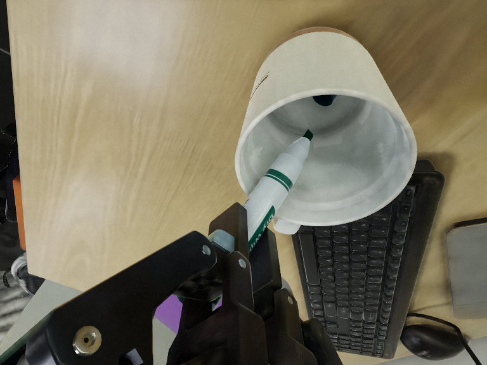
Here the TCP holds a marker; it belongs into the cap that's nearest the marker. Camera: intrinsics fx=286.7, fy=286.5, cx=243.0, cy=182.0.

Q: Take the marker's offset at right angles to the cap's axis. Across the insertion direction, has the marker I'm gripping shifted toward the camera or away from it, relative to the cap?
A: It has shifted away from the camera.
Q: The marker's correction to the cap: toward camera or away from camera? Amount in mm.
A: Toward camera, 5 mm.
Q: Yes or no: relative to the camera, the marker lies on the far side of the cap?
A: Yes
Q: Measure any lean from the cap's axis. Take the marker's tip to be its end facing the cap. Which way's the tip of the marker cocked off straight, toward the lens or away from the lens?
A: Toward
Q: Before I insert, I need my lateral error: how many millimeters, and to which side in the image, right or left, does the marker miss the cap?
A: 5 mm, right
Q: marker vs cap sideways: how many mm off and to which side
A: 5 mm, right
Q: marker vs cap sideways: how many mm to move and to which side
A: 5 mm, left
